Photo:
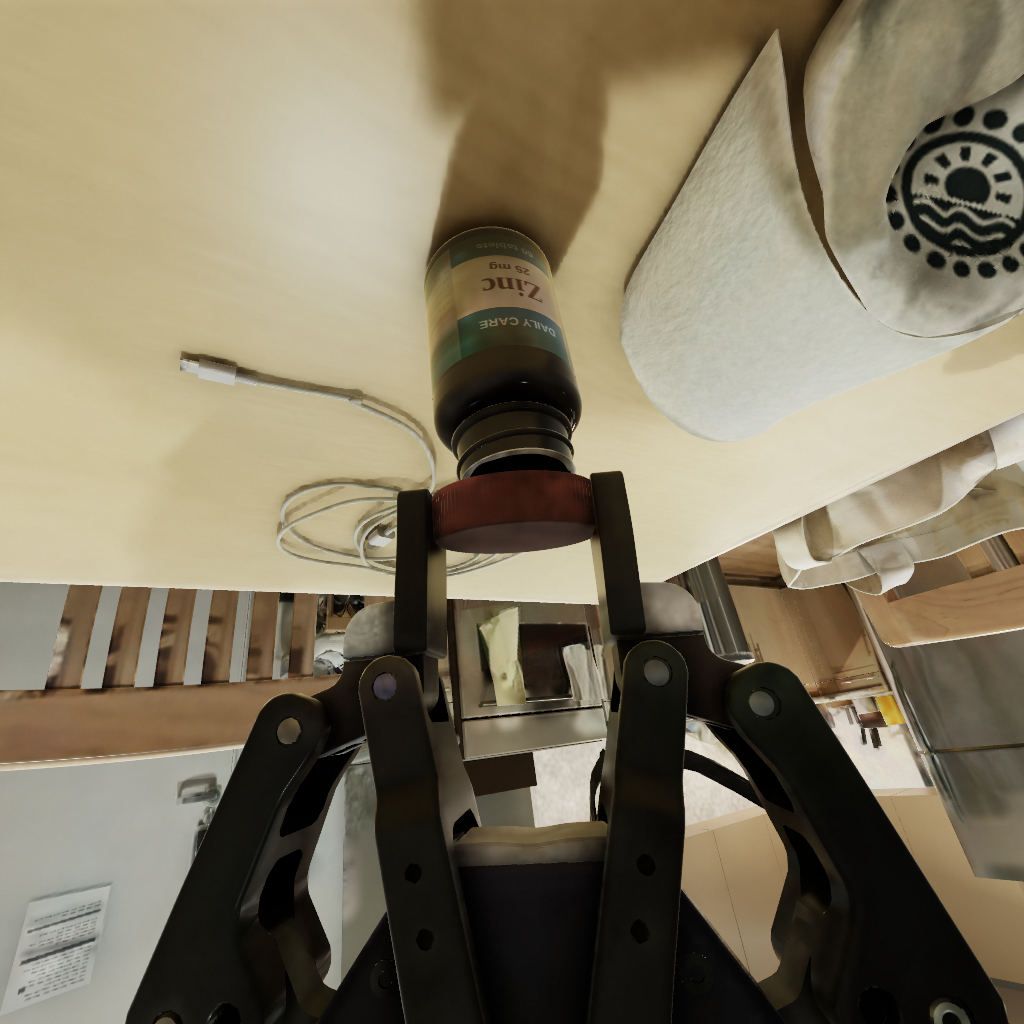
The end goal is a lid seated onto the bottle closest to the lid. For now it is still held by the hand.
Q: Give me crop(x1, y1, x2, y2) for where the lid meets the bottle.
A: crop(310, 180, 680, 550)
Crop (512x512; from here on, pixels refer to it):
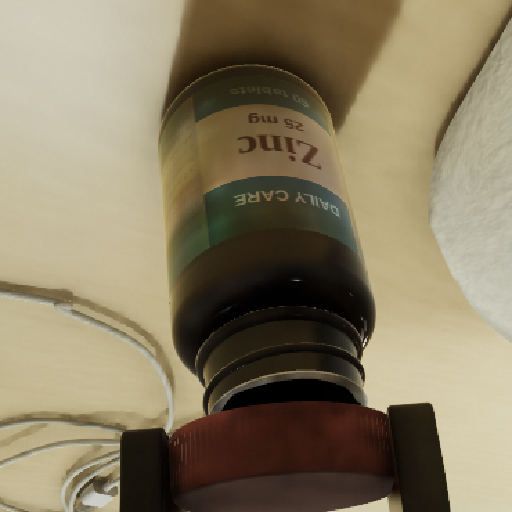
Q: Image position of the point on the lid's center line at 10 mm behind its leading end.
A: [286, 492]
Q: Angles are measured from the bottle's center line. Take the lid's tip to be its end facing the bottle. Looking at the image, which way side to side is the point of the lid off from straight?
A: Right
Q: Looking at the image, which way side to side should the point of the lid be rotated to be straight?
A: Left
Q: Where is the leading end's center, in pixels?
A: [282, 438]
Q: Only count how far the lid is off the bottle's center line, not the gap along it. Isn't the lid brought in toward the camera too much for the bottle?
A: Yes
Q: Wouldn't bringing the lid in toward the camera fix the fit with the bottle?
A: No
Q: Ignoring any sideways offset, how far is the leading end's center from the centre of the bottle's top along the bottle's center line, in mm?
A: 15 mm
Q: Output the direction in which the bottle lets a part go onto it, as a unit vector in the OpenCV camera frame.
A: [-0.13, -0.89, 0.44]
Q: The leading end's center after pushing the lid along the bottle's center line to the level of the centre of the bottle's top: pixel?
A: [272, 367]
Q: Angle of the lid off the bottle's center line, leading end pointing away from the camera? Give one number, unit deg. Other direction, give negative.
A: -12
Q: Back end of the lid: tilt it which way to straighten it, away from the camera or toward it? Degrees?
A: Toward the camera, 12°
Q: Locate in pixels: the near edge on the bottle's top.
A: [282, 374]
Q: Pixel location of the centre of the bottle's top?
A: [288, 418]
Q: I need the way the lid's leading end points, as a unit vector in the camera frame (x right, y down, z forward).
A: [-0.07, -0.97, 0.24]
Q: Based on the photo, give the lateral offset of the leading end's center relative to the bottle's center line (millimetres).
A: 21 mm
